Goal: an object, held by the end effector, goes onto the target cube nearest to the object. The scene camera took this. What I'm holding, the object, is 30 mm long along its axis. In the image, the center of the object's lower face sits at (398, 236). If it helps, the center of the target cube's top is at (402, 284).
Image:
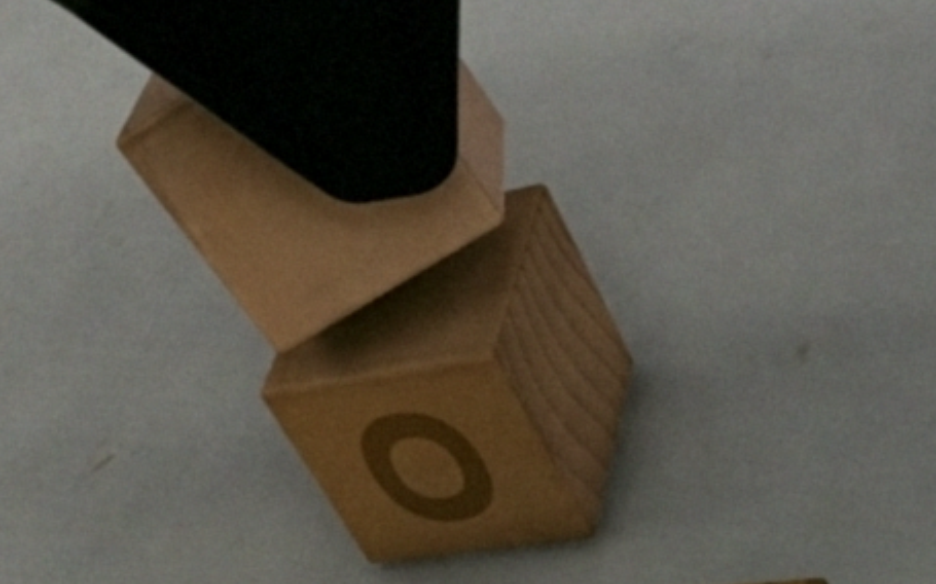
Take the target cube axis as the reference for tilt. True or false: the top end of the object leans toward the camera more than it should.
False

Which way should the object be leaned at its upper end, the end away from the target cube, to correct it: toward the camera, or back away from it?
Toward the camera

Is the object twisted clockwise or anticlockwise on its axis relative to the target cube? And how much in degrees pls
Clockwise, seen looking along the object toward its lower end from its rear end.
Anticlockwise, 18°

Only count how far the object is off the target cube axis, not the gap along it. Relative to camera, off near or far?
Far

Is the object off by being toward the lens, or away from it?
Away from the lens, 1 mm.

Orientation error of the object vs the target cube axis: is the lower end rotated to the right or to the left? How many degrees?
Right, 6°

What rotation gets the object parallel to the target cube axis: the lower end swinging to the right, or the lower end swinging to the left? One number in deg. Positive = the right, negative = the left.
-6

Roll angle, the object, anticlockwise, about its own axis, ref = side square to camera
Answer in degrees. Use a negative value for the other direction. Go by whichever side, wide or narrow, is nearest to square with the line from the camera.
-16
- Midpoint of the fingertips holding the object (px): (334, 75)
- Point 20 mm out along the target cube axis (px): (326, 150)
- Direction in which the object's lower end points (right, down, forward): [0.57, 0.76, 0.31]
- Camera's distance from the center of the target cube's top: 21.6 cm
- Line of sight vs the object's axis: 72°
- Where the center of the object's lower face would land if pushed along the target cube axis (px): (417, 270)
